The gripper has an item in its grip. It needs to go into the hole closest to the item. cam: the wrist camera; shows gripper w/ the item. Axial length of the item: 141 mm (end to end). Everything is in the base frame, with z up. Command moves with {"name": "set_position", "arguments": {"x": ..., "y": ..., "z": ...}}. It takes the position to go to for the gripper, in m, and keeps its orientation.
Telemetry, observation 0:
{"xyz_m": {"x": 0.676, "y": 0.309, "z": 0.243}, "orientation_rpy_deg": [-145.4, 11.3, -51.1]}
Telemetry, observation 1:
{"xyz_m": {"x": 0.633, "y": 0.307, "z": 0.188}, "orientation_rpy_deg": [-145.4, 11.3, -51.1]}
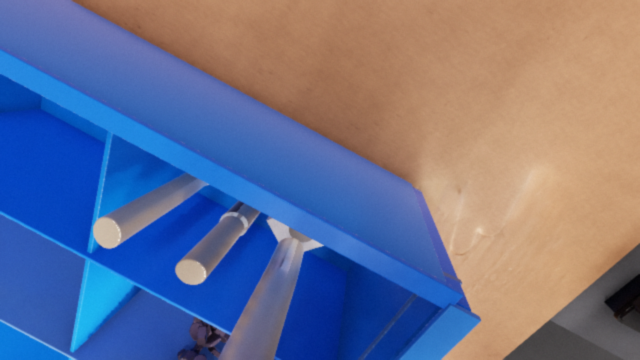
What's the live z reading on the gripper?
0.188
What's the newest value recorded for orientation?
[-145.4, 11.3, -51.1]
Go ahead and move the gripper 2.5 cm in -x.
{"name": "set_position", "arguments": {"x": 0.608, "y": 0.307, "z": 0.188}}
